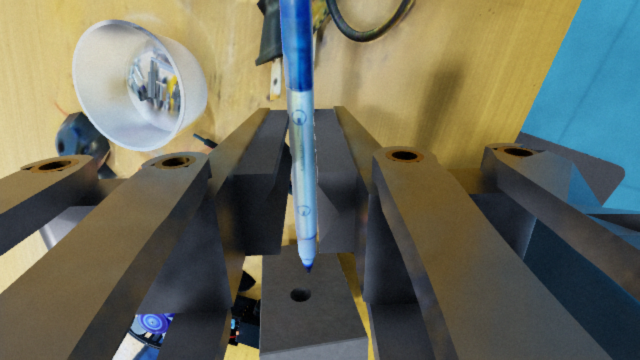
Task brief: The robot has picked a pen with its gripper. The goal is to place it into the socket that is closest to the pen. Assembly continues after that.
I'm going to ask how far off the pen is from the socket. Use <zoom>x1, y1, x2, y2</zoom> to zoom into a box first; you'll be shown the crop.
<zoom>260, 200, 380, 320</zoom>
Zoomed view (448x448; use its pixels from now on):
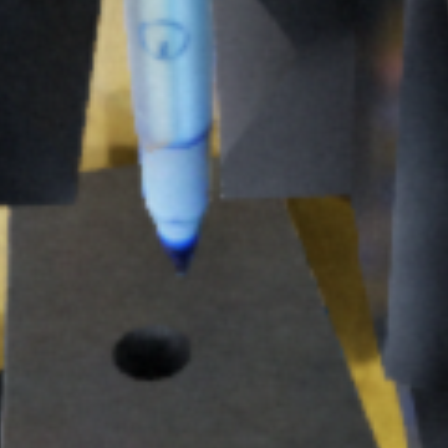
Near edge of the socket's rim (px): (153, 380)
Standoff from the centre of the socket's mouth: 12.0 mm
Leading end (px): (182, 274)
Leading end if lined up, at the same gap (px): (147, 280)
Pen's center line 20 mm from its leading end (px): (177, 170)
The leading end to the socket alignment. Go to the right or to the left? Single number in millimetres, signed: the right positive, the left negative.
-4.8
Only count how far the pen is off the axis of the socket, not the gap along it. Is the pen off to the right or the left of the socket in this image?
The right
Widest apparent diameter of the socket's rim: 80 px
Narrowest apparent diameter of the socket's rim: 54 px
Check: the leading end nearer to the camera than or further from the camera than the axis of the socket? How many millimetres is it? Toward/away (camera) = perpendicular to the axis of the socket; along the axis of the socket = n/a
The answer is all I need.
0.8 mm further
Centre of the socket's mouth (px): (152, 352)
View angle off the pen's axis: 40 degrees
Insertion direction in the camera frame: [0.03, 0.94, 0.34]
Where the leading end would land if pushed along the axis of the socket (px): (185, 345)
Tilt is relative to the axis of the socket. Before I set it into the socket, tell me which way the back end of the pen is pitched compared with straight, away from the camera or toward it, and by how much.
Toward the camera by 14°
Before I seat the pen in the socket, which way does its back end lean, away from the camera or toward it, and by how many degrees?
Toward the camera, by 14 degrees.
